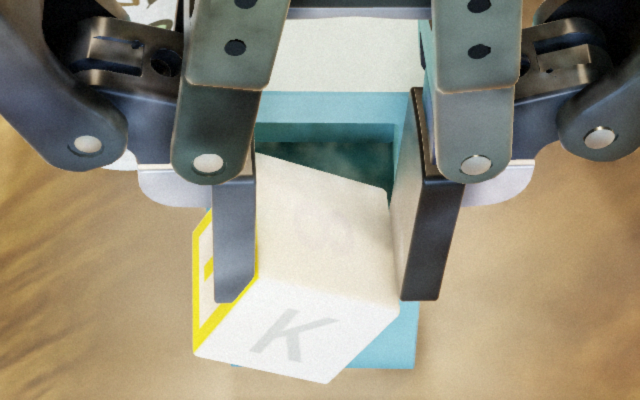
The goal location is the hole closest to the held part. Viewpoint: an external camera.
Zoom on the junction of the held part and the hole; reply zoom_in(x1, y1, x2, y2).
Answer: zoom_in(60, 20, 440, 400)
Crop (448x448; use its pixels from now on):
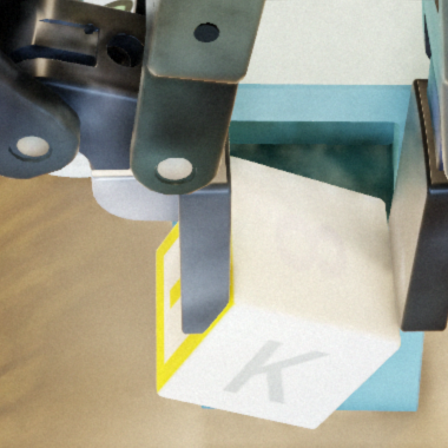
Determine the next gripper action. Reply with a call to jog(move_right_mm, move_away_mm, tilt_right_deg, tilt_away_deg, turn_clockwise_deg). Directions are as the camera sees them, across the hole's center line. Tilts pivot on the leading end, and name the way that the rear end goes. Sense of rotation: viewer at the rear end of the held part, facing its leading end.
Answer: jog(5.7, -8.9, -5, 3, -29)
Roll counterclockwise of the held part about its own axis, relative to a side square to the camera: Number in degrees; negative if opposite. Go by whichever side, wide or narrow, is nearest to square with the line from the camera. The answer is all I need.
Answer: -29
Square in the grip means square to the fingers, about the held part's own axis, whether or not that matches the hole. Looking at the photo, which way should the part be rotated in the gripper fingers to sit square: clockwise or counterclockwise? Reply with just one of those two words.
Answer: counterclockwise
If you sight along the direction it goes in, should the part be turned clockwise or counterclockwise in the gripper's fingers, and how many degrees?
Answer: Counterclockwise, 25 degrees
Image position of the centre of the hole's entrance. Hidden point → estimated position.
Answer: [304, 176]
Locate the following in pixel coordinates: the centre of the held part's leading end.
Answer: [268, 224]
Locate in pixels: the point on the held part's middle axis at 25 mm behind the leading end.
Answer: [276, 349]
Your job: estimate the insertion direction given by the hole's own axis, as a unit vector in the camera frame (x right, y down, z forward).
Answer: [0.02, -0.83, 0.56]
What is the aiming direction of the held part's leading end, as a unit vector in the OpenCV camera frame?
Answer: [-0.06, -0.79, 0.61]
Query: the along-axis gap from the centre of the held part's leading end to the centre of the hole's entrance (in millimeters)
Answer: 3.9 mm
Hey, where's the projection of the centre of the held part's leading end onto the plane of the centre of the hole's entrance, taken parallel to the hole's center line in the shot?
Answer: [269, 205]
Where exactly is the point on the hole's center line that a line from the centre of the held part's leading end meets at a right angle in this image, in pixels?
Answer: [304, 195]
